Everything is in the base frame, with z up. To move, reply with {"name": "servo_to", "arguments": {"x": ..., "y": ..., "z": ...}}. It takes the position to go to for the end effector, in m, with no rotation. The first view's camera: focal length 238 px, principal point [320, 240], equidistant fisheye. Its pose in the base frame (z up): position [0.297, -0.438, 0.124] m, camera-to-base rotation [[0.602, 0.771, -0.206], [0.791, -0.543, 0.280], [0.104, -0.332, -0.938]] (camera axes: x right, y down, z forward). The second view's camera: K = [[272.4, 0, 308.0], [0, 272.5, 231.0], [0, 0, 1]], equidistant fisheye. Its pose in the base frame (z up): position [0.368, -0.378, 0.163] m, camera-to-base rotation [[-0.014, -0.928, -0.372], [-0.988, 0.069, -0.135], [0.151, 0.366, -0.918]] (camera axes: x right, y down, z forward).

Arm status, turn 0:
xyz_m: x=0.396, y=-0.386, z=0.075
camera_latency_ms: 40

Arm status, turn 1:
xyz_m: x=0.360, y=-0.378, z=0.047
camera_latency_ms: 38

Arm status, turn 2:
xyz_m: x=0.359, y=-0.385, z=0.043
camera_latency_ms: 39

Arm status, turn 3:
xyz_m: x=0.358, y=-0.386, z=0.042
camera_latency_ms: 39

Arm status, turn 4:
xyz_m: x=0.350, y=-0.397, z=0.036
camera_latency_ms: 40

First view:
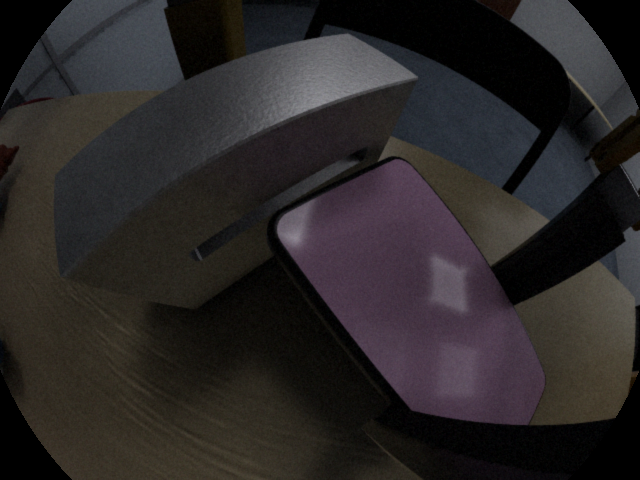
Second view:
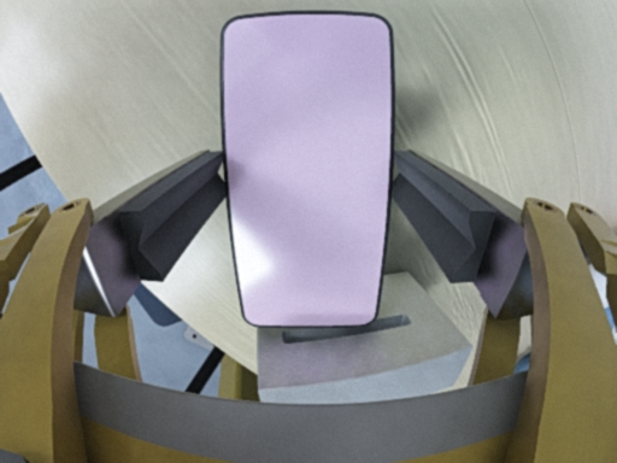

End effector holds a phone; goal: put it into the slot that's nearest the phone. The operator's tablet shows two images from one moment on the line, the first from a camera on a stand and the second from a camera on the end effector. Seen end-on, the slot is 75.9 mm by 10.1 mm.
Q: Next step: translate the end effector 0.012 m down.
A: {"name": "servo_to", "arguments": {"x": 0.350, "y": -0.397, "z": 0.024}}

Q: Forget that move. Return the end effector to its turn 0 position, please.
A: {"name": "servo_to", "arguments": {"x": 0.396, "y": -0.386, "z": 0.075}}

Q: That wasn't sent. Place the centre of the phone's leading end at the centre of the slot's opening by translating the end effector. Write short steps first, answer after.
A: Now at x=0.350, y=-0.397, z=0.036
Move by x=-0.004, y=-0.022, z=0.004
x: 0.350 - 0.004 = 0.346
y: -0.397 - 0.022 = -0.419
z: 0.036 + 0.004 = 0.040
Answer: {"name": "servo_to", "arguments": {"x": 0.346, "y": -0.419, "z": 0.040}}
